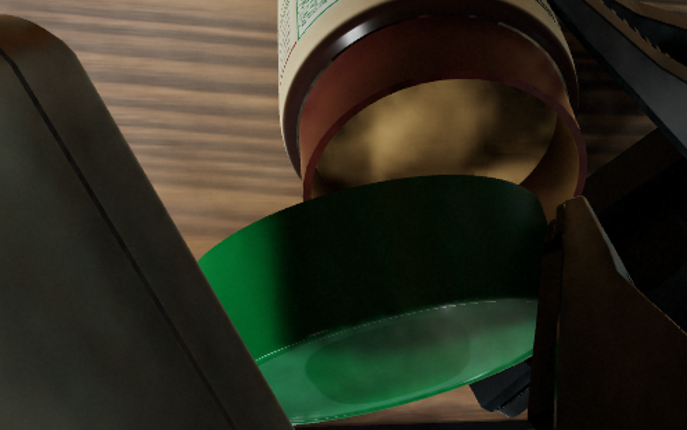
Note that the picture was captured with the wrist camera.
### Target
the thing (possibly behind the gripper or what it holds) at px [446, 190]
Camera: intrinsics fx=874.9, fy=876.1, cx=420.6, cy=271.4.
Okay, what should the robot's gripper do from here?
Swing the grasped cap's rear end 5 degrees to the left and 22 degrees nearer to the camera, pivoting on its leading end. Move the grasped cap 18 mm to the right and 6 mm further from the camera. Then slide it straight on.
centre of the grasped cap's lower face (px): (367, 264)
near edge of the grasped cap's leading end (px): (350, 186)
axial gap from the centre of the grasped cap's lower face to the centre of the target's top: 22 mm
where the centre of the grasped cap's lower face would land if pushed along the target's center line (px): (357, 183)
